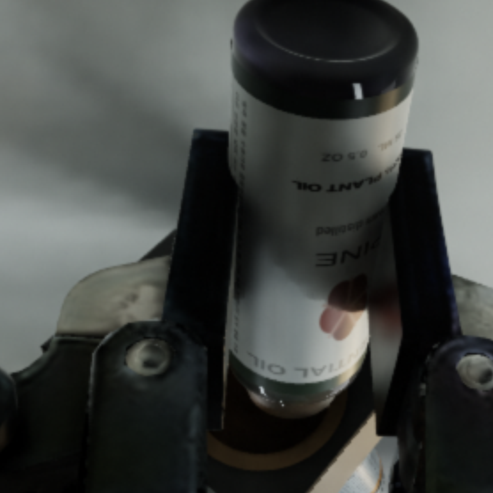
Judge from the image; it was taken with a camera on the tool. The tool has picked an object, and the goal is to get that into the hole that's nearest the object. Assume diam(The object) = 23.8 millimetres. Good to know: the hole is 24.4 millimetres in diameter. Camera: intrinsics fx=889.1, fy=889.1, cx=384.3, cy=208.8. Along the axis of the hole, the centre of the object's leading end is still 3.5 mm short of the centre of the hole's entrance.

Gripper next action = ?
Tilt the object's tail end 15° toward the viewer, pivoting on its leading end. Shift the object 5 mm to the left. Then slide it straight in.
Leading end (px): (292, 381)
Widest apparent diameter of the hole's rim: 139 px
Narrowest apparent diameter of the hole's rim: 127 px
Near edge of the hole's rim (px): (258, 454)
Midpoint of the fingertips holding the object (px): (307, 187)
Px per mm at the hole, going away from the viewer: 5.3
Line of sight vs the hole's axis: 24°
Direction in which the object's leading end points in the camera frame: [-0.13, 0.76, 0.63]
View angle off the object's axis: 39°
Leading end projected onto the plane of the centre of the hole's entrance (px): (291, 389)
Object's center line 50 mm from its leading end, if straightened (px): (306, 218)
